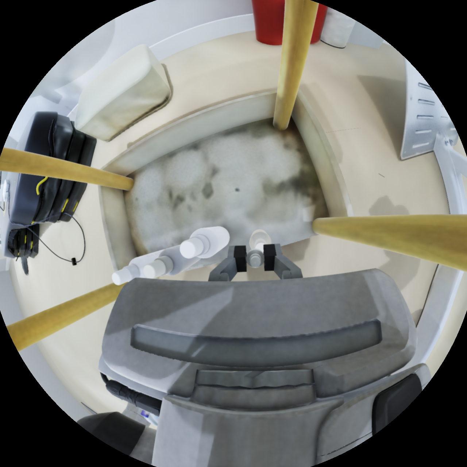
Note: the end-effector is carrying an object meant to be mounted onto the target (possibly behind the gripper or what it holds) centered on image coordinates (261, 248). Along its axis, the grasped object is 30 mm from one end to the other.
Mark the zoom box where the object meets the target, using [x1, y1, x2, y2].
[200, 200, 300, 300]
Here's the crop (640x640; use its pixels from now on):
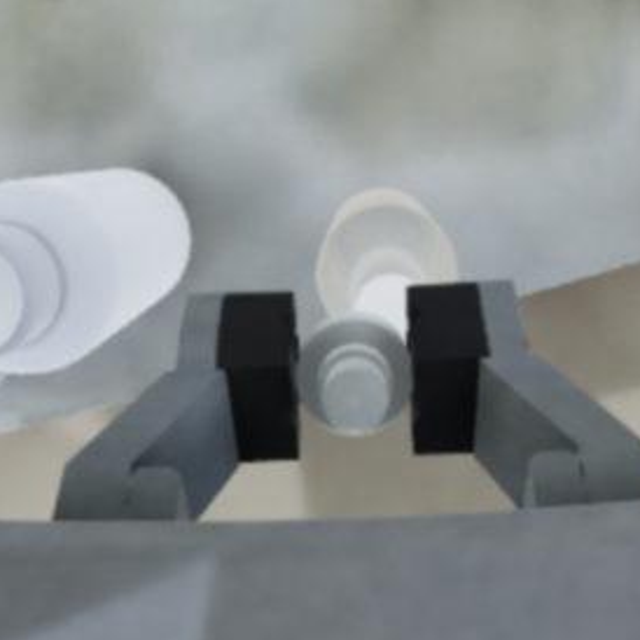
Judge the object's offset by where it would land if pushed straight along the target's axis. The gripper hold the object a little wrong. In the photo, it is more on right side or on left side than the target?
Left side
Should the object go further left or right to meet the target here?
right
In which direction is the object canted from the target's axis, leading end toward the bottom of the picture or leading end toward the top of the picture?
down
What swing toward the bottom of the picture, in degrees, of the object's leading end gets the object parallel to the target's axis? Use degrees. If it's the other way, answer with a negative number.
-4
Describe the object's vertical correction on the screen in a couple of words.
Move it up
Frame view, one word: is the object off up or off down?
down
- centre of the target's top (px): (392, 311)
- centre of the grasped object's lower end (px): (354, 364)
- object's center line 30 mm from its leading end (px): (355, 400)
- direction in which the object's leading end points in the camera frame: [0.12, 0.00, 0.99]
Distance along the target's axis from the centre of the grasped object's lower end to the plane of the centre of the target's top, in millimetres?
Hard to tell when looking along the axis: roughly 1 to 18 mm. A look from the side would settle it.
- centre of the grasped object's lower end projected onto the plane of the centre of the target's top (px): (354, 358)
